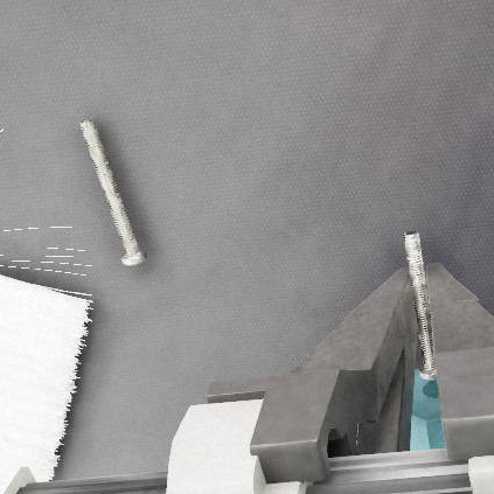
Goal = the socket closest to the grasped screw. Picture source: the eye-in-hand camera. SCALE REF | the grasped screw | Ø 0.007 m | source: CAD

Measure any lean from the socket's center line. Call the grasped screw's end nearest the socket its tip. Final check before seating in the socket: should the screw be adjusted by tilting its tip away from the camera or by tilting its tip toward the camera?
It should be adjusted by tilting its tip 3° toward the camera.

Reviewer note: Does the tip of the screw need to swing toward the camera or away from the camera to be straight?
The tip needs to swing 3° toward the camera.

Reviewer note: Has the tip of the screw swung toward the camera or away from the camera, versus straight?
The tip has swung 3° away from the camera.

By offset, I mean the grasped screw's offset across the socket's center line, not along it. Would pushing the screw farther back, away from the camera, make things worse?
No

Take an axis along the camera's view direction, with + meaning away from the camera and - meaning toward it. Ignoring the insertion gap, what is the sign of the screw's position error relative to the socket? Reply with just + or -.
-

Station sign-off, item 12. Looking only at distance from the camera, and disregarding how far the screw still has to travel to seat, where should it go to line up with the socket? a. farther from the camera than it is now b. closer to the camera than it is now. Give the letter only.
a

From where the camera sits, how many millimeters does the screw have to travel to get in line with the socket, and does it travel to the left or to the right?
1.5 mm, to the right

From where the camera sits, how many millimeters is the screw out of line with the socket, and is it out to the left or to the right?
1.5 mm, to the left

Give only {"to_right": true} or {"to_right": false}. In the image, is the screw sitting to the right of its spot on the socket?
{"to_right": false}
